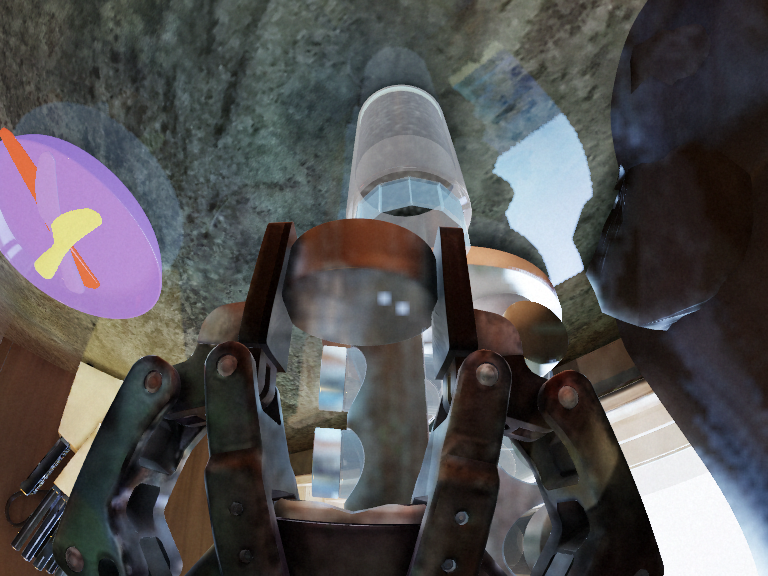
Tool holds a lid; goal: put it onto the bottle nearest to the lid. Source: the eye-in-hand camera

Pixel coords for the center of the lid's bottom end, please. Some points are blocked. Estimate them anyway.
(362, 267)
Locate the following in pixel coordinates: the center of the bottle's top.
(411, 248)
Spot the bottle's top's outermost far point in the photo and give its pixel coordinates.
(409, 286)
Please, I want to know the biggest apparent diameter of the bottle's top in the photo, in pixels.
118 px
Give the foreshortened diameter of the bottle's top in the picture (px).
84 px
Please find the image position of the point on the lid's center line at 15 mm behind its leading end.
(359, 313)
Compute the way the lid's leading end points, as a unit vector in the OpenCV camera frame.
[0.02, -0.84, 0.54]
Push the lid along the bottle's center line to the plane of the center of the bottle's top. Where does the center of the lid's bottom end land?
(363, 245)
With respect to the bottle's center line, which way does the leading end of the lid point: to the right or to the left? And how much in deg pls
right, 1°
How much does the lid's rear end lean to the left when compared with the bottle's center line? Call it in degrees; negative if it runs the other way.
+1
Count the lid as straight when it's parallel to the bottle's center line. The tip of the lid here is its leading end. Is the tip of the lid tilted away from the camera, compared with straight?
No
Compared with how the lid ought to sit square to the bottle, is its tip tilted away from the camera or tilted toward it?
Toward it
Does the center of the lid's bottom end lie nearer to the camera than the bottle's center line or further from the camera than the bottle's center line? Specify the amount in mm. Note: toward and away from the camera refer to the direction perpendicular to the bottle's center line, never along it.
nearer, 1.6 mm
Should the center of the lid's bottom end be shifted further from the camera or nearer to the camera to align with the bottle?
further
